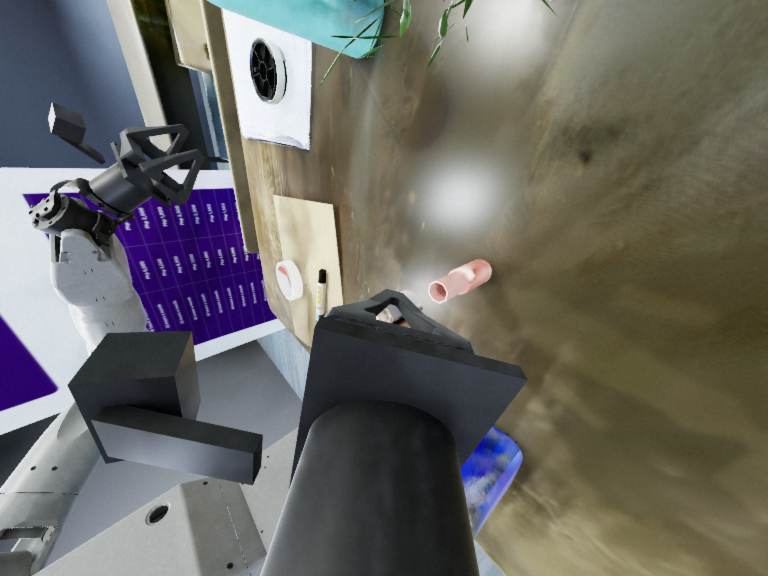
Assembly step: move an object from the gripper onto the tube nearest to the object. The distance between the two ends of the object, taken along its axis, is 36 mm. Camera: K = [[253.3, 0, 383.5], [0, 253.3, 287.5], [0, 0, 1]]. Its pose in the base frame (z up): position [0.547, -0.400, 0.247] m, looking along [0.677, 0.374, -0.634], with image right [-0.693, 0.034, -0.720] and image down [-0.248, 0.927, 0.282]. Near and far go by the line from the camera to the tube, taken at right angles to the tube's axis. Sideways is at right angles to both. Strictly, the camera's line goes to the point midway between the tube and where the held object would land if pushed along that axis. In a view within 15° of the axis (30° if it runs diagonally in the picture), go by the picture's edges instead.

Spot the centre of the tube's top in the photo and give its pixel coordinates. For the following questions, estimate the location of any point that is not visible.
[437, 292]
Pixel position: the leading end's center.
[408, 306]
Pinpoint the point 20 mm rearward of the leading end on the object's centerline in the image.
[392, 314]
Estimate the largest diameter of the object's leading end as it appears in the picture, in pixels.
34 px
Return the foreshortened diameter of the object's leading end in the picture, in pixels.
26 px
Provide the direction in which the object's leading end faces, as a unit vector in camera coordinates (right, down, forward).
[0.65, -0.22, 0.73]
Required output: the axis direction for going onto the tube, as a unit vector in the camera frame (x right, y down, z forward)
[0.72, -0.28, 0.63]
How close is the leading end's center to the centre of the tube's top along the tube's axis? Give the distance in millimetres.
35.8 mm
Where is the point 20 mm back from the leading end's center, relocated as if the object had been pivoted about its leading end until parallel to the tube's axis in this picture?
[390, 315]
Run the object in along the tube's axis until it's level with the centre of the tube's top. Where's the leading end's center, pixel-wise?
[436, 292]
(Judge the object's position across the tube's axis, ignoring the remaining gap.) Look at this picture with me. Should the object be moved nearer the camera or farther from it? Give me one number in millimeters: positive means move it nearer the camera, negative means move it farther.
+1.9 mm
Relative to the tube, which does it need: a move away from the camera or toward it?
toward
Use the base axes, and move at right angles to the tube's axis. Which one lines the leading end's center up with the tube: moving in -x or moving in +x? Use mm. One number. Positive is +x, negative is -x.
-1.5
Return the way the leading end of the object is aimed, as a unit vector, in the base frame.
[0.10, 0.09, -0.99]
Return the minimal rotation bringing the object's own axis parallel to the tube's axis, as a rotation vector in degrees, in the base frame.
[-5, 6, 0]
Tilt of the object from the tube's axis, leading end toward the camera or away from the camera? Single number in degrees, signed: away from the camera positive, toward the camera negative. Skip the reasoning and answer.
7
